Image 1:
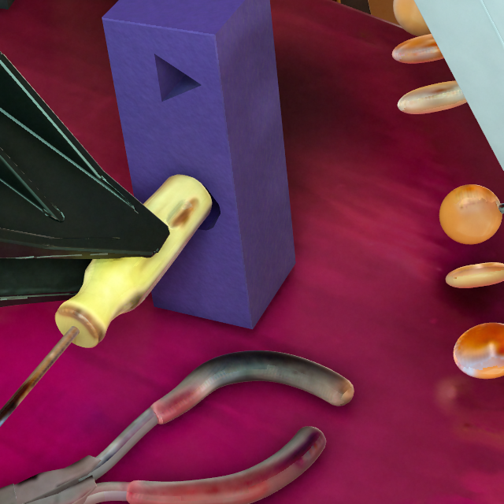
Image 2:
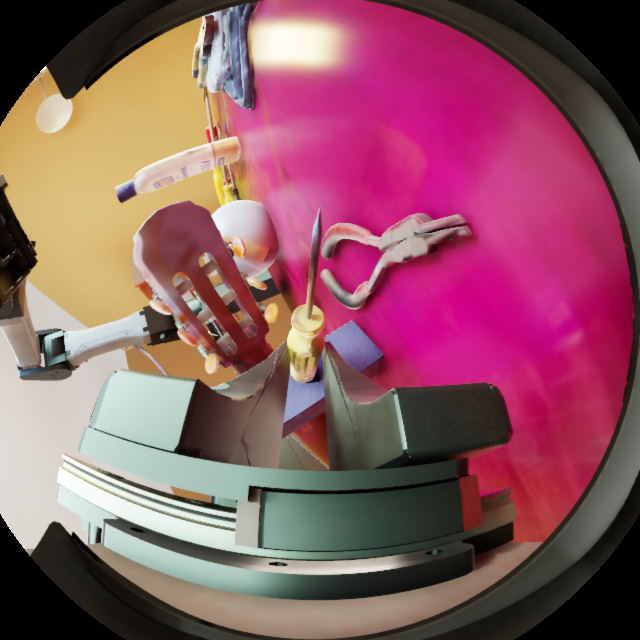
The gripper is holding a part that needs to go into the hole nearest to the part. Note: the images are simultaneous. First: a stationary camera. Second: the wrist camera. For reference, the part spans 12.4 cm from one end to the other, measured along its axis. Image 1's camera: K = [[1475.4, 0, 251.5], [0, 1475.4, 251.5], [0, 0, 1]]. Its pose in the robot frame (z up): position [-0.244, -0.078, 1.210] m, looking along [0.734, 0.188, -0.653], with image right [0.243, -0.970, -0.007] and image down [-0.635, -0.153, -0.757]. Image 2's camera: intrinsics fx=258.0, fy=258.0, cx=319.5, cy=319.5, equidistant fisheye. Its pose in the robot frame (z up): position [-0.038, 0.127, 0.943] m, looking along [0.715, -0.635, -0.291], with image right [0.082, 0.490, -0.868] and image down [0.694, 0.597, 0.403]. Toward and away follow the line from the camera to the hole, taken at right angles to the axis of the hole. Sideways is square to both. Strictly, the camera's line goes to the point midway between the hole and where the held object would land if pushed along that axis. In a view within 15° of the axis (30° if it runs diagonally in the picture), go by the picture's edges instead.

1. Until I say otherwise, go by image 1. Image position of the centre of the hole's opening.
(191,204)
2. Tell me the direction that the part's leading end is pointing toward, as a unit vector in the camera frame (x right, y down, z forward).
[0.48, -0.62, 0.62]
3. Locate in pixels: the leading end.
(190,194)
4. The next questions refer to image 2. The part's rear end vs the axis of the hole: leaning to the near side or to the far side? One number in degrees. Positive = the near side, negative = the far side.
3
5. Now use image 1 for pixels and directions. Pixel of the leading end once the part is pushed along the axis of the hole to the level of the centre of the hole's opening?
(192,191)
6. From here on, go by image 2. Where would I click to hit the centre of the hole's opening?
(311,369)
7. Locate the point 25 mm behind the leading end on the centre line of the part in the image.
(304,355)
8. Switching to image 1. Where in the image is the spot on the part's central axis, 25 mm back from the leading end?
(149,242)
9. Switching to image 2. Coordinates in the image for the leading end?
(303,371)
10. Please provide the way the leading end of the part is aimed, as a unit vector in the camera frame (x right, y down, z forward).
[-0.09, 0.54, 0.83]
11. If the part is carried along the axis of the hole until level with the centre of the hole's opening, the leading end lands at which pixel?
(303,372)
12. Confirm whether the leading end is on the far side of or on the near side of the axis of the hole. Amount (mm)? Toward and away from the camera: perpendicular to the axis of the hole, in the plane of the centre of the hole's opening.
1.6 mm to the near side
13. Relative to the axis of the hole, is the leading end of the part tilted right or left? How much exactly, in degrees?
5° left
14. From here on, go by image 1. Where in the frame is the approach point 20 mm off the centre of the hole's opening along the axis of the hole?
(163,241)
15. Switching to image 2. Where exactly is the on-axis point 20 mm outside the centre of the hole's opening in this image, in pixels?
(310,356)
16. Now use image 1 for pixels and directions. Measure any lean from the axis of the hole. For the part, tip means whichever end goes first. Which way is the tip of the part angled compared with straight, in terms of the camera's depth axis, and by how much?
Toward the camera, 5°
